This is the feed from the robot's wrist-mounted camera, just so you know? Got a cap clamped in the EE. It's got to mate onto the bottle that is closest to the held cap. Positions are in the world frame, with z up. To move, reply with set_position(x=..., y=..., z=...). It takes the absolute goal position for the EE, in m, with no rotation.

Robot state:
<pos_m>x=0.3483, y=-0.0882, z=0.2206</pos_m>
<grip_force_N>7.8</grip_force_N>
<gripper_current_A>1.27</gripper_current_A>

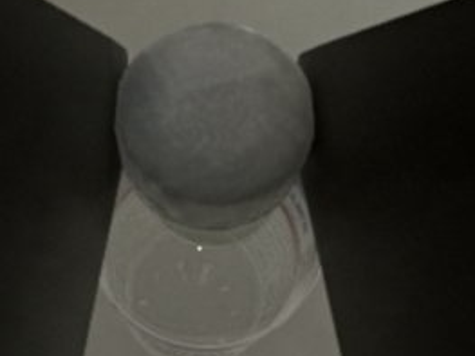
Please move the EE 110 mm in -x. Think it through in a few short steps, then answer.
Now at x=0.3483, y=-0.0882, z=0.2206
Move by x=-0.1100, y=0.0000, z=0.0000
x: 0.3483 - 0.1100 = 0.2383
y: -0.0882 + 0.0000 = -0.0882
z: 0.2206 + 0.0000 = 0.2206
Answer: set_position(x=0.2383, y=-0.0882, z=0.2206)
